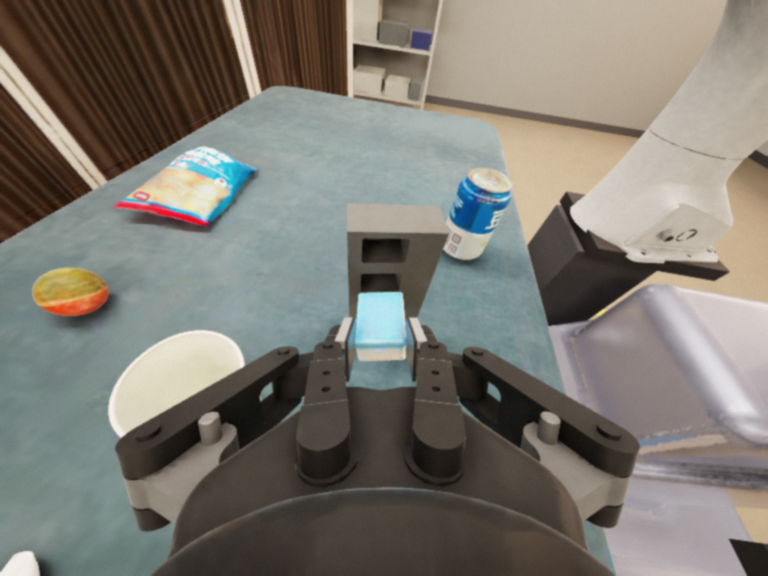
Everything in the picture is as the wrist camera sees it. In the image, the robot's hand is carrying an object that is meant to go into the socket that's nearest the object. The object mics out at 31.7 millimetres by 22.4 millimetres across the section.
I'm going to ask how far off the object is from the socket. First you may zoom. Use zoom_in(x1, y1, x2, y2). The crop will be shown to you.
zoom_in(310, 230, 470, 390)
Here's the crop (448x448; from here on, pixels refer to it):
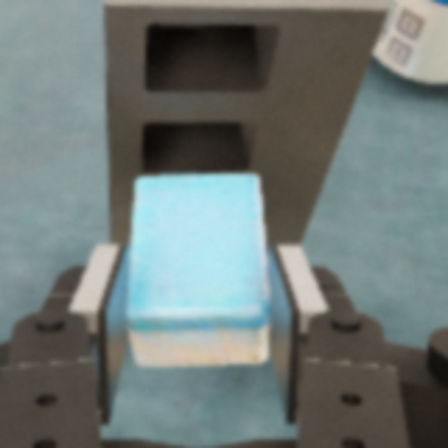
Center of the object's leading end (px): (198, 200)
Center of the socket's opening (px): (198, 148)
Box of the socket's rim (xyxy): [141, 121, 259, 173]
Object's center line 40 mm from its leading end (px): (199, 333)
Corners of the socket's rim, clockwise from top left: (143, 122), (259, 121), (247, 171), (141, 173)
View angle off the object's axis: 48 degrees
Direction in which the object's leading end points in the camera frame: [-0.01, -0.71, 0.71]
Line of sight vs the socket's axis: 51 degrees
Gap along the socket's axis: 21 mm
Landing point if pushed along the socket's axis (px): (192, 139)
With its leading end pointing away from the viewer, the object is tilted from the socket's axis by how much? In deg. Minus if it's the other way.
+7
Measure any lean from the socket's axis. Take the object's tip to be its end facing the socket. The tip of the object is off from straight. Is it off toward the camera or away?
away
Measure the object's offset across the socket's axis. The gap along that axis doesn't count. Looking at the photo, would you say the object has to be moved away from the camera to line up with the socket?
Yes
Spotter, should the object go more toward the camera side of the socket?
No
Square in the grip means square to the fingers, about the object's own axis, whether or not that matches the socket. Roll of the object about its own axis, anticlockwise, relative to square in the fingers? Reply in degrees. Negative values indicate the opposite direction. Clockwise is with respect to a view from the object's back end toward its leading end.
+3
